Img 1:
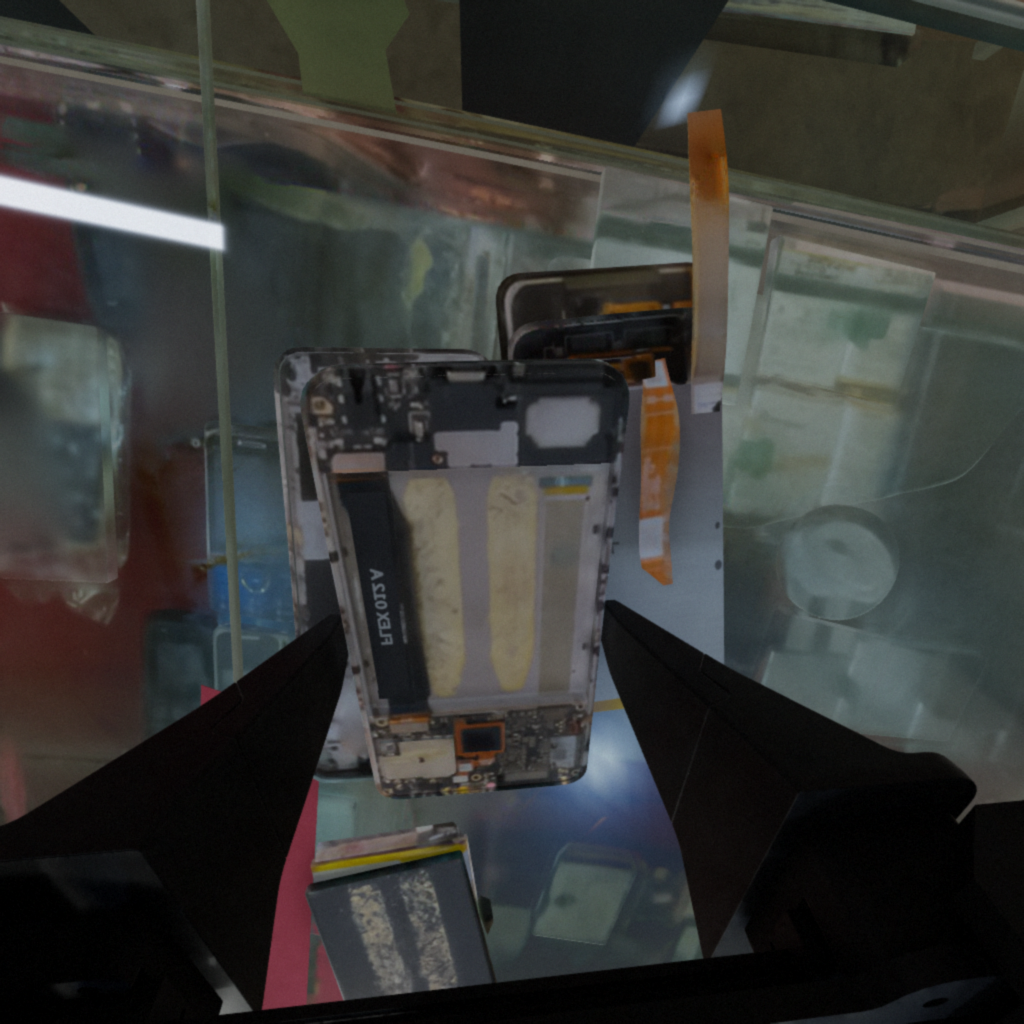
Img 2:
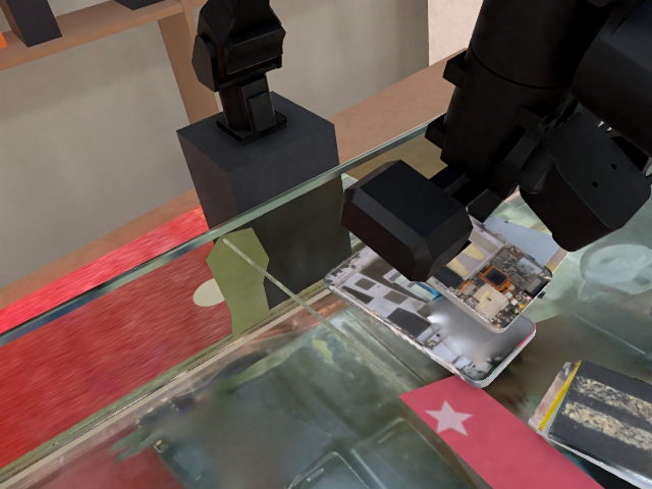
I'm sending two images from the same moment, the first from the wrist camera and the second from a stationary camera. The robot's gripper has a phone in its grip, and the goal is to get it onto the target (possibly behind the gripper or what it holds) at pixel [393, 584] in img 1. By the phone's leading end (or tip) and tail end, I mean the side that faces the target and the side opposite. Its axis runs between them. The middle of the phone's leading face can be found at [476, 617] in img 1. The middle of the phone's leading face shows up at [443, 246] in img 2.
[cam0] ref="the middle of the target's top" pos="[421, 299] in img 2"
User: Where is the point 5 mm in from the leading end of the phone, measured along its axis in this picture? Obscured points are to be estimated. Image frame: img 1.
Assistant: [477, 630]

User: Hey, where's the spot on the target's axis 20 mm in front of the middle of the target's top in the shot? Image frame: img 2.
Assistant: [420, 279]

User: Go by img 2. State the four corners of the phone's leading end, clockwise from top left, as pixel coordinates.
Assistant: [339, 215], [400, 173], [553, 279], [498, 338]

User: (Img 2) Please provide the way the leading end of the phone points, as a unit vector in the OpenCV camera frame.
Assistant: [-0.07, 0.64, 0.77]

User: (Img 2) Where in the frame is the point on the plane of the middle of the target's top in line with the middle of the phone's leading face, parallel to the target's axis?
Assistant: [443, 278]

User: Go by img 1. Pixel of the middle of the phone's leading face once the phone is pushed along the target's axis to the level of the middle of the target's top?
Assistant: [475, 578]

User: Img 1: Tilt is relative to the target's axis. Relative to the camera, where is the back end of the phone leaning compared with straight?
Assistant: Away from the camera

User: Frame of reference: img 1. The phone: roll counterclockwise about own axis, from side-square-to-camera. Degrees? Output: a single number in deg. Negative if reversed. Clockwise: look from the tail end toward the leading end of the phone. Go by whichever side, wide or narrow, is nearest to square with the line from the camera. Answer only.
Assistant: 0

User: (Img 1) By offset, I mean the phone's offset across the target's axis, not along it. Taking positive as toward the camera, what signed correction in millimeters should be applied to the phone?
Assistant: -7.2 mm

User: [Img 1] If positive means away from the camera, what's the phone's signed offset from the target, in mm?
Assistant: -7.2 mm

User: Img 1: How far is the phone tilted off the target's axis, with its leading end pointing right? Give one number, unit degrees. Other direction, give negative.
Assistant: -4

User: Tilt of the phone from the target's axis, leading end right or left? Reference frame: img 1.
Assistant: Left

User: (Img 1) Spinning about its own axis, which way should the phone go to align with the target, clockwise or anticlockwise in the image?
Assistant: It should go clockwise.

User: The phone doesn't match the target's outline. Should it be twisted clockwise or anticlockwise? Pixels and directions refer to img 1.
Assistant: clockwise
